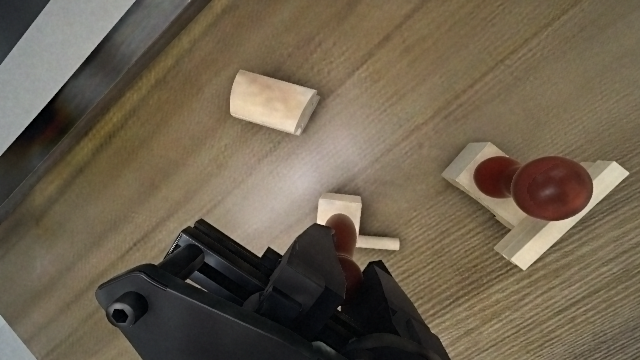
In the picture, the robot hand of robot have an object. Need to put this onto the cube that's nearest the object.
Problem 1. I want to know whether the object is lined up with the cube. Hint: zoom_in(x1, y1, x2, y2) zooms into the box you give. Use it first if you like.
zoom_in(260, 170, 390, 300)
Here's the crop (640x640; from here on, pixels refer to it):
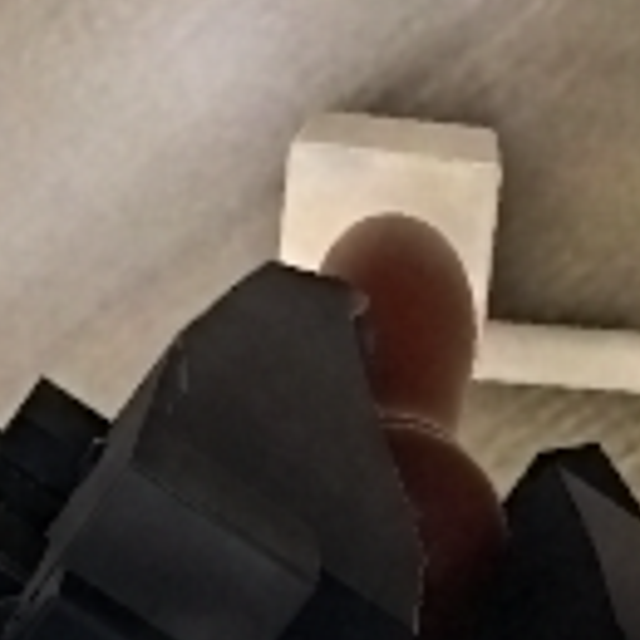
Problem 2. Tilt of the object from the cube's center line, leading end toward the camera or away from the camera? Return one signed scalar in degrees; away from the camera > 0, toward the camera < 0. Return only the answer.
0
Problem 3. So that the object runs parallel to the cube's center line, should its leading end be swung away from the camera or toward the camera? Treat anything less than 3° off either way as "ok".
ok
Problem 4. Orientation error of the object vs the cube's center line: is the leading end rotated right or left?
Left
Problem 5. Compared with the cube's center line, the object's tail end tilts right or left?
Right
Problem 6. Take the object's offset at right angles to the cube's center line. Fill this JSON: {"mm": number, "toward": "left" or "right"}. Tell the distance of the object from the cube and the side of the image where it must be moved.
{"mm": 1.5, "toward": "left"}
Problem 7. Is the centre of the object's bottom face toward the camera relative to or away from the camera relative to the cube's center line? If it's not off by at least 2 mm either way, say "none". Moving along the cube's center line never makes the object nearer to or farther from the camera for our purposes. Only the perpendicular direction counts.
Toward
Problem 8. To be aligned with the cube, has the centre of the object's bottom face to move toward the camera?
No
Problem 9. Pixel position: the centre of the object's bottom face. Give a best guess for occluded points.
(392, 278)
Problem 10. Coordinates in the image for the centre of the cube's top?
(383, 263)
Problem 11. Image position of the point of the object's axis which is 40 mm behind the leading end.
(391, 414)
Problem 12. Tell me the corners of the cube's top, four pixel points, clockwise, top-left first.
(287, 143), (501, 167), (478, 382), (269, 355)
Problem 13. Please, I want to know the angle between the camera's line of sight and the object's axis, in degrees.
19°
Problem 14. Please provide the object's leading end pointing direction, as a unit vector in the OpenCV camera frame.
[0.07, -0.15, 0.99]
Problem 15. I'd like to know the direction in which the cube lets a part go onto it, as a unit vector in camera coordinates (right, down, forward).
[0.13, -0.13, 0.98]
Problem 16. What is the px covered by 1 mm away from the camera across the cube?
7.1
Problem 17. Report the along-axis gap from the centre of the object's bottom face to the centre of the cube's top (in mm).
14.0 mm
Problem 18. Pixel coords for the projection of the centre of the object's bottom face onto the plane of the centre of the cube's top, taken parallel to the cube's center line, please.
(398, 246)
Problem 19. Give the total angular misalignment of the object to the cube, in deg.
4°
